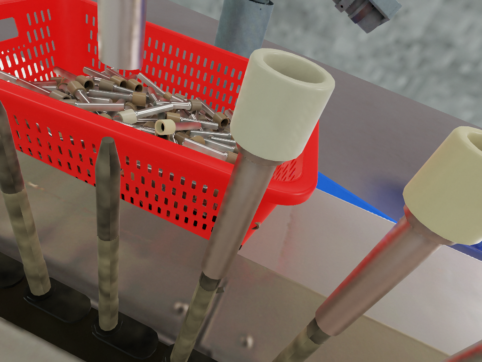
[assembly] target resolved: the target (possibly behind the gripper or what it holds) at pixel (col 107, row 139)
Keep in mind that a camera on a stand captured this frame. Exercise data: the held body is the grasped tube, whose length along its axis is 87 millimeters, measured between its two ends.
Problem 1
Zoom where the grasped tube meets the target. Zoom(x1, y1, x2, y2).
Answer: zoom(10, 0, 210, 200)
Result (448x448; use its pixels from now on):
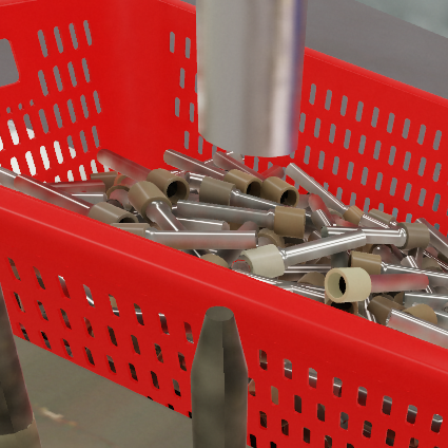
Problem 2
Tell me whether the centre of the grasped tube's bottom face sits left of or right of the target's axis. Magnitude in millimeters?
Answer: 4 mm right
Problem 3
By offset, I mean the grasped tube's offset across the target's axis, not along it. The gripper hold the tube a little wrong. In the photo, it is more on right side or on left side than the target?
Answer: Right side
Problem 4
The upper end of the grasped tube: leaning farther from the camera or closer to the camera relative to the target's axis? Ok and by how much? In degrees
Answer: 1.4° farther
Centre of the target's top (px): (219, 313)
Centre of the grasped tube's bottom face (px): (249, 136)
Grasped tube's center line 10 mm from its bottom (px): (251, 55)
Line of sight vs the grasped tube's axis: 68.4°
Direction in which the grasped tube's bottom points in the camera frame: [-0.27, 0.75, 0.61]
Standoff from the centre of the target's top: 29 mm
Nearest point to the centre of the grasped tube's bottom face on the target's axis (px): (218, 130)
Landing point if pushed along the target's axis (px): (245, 317)
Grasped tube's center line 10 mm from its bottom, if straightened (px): (251, 55)
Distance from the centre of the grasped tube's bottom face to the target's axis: 4 mm
